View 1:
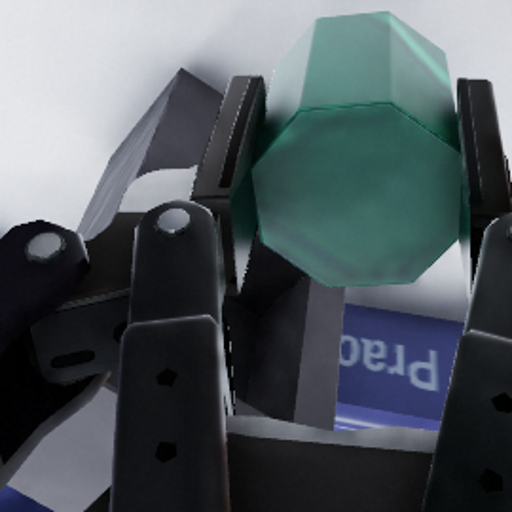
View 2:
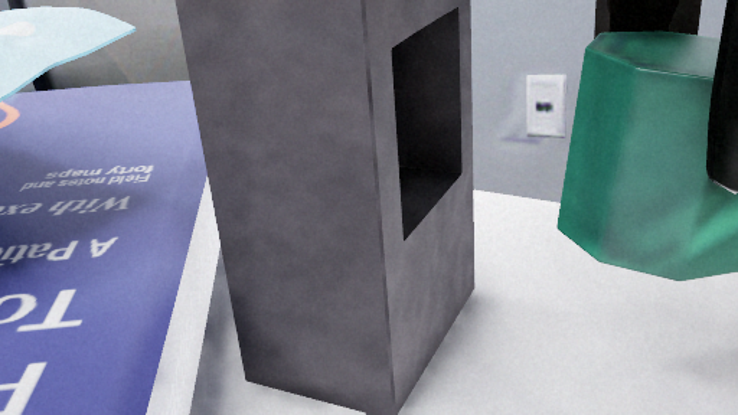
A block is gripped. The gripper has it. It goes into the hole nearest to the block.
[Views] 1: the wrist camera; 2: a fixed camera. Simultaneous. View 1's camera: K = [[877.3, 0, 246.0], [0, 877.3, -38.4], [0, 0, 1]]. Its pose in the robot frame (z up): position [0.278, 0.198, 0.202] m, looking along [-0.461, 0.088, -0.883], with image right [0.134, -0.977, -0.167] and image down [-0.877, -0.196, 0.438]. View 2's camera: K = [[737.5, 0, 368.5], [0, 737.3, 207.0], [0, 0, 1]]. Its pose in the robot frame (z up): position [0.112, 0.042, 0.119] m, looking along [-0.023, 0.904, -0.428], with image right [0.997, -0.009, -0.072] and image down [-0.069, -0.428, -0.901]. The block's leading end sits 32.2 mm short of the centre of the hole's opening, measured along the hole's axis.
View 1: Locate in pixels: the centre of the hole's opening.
(229, 297)

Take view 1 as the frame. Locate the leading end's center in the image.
(303, 200)

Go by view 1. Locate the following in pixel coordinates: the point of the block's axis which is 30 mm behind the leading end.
(396, 101)

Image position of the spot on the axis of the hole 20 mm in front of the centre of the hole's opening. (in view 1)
(280, 246)

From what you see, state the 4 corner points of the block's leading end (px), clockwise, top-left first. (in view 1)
(279, 124), (343, 170), (333, 294), (254, 239)

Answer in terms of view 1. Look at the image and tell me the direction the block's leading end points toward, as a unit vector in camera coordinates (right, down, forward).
[-0.57, 0.73, 0.36]

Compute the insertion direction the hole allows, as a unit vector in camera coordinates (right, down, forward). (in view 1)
[-0.55, 0.70, 0.45]

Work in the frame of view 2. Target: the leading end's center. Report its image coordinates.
(577, 132)

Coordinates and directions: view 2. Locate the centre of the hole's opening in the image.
(431, 119)

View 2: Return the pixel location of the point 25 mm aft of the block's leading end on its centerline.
(701, 154)

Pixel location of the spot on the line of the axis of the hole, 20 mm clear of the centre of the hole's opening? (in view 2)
(517, 126)

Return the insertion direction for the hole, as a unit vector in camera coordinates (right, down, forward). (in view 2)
[-0.90, -0.12, 0.41]

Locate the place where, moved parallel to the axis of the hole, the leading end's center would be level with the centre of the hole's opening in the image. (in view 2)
(436, 121)

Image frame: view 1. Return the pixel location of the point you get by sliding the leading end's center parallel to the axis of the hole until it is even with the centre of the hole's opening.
(219, 285)

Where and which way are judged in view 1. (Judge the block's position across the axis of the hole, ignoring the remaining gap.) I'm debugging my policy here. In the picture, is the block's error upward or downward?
Upward

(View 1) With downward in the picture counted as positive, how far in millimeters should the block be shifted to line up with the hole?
+3.2 mm

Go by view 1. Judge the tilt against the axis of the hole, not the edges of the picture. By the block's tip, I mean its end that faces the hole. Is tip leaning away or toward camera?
toward

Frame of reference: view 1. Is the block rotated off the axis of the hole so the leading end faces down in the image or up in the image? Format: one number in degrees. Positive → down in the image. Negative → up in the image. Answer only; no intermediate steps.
+1.4

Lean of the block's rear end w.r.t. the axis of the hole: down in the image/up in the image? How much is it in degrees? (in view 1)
Up, 1.4°

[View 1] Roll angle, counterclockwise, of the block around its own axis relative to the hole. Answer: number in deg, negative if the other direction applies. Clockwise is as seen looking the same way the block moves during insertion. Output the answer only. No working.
-2.9

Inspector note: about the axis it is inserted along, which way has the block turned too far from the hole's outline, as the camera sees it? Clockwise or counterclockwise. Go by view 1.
clockwise
